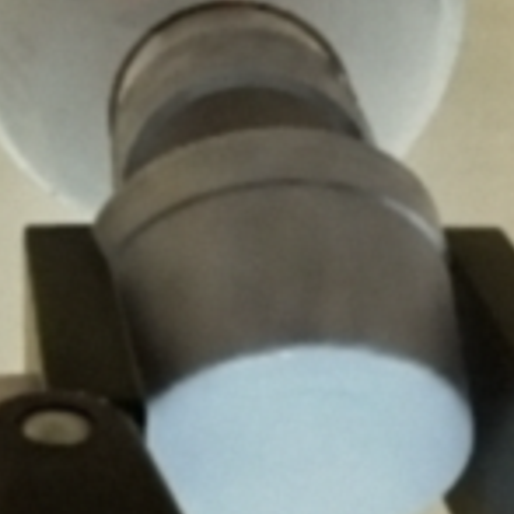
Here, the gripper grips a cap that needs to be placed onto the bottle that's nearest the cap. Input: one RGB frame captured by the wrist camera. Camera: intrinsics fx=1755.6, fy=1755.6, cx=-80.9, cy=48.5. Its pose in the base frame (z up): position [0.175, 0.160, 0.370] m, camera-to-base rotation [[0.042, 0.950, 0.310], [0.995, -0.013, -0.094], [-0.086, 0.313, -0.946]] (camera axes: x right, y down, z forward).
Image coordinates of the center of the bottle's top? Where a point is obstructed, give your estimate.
(247, 188)

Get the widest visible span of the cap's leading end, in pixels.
357 px

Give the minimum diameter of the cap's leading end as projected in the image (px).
233 px

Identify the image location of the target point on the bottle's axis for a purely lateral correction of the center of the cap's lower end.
(260, 242)

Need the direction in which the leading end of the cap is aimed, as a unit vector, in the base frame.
[-0.40, -0.05, -0.92]

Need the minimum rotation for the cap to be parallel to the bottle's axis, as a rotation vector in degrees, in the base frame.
[3, -24, 0]

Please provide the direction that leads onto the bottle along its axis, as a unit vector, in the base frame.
[0.00, 0.00, -1.00]

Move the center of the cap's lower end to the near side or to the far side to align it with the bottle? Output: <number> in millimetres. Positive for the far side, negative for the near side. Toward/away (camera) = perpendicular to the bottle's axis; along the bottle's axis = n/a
-1

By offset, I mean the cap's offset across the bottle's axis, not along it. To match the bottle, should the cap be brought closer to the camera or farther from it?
Closer

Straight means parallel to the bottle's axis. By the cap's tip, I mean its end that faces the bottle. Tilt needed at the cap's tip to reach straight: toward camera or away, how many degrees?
Away, 24°

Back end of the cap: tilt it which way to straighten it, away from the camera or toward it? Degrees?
Toward the camera, 24°
